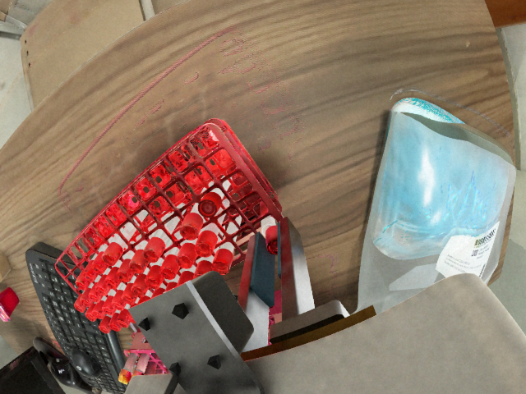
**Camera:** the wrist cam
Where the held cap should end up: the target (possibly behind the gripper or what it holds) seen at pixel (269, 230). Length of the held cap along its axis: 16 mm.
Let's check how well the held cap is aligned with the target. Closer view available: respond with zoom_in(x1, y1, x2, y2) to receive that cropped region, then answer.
zoom_in(220, 190, 320, 290)
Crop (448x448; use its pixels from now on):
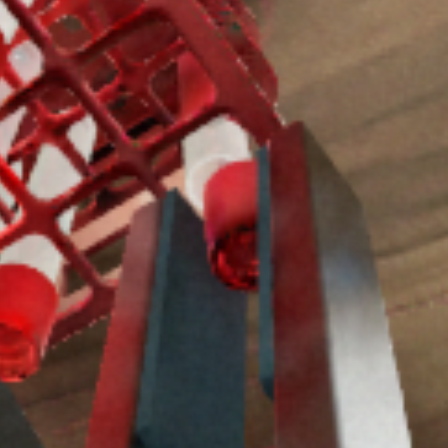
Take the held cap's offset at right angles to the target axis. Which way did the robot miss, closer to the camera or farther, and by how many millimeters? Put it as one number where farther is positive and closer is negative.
+1 mm
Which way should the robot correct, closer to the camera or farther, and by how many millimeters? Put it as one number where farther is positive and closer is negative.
-1 mm
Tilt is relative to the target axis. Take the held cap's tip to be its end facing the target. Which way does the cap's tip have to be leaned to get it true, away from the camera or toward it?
Away
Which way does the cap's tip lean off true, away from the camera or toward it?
Toward
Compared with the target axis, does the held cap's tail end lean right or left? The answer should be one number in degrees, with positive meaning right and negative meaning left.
-2
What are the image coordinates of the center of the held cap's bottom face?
(248, 193)
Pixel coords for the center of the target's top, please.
(220, 185)
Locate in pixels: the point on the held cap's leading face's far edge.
(253, 226)
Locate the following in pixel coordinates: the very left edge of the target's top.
(185, 190)
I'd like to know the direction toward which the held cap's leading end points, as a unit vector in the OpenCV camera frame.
[-0.03, -0.51, 0.86]
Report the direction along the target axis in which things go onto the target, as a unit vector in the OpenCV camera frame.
[-0.04, -0.33, 0.94]
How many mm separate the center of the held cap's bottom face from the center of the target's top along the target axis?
2 mm
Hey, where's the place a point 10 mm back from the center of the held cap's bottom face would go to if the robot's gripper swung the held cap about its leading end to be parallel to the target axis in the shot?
(253, 223)
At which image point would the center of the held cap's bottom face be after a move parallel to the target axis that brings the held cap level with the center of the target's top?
(246, 186)
